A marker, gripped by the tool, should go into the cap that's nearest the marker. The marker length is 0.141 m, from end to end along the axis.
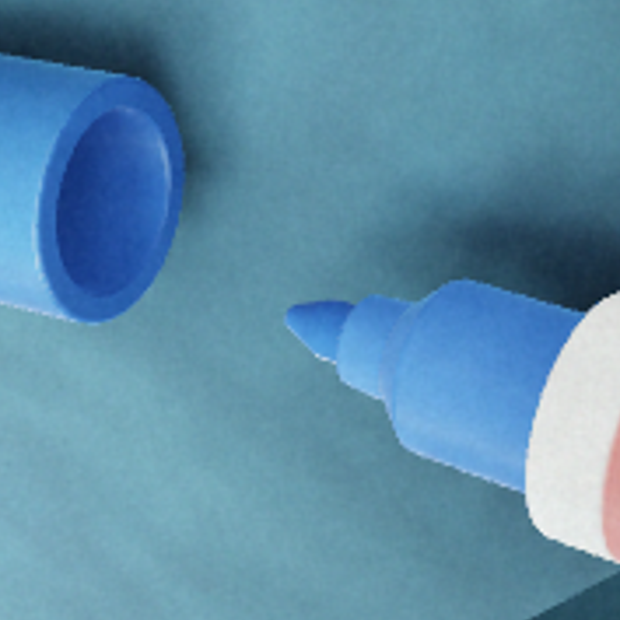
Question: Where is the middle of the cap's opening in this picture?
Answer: [115, 202]

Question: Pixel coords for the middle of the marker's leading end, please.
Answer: [289, 315]

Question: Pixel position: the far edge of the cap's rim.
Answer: [164, 214]

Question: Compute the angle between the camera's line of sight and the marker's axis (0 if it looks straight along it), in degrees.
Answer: 60 degrees

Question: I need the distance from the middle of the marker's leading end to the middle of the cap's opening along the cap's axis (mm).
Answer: 13 mm

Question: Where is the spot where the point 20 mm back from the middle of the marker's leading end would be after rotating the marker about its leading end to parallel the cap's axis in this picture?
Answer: [526, 370]

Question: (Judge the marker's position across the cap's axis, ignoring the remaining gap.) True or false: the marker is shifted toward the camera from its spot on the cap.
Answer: False

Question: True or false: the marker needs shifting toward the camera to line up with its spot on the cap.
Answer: True

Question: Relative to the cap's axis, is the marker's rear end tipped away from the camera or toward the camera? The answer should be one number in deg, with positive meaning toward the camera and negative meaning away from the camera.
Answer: 1

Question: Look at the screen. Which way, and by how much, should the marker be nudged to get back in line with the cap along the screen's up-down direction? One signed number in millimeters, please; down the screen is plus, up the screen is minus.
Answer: -5 mm

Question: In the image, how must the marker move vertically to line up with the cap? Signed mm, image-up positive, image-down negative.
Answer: +5 mm

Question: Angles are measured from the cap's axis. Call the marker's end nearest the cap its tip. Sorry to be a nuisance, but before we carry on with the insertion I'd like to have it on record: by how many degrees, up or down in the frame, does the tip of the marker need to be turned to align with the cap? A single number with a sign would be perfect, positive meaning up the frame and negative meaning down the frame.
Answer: -5°

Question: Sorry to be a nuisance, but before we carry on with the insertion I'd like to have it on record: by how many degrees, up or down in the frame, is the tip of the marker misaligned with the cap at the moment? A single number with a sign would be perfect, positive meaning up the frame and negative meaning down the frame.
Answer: +5°

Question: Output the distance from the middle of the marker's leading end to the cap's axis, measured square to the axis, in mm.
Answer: 9 mm
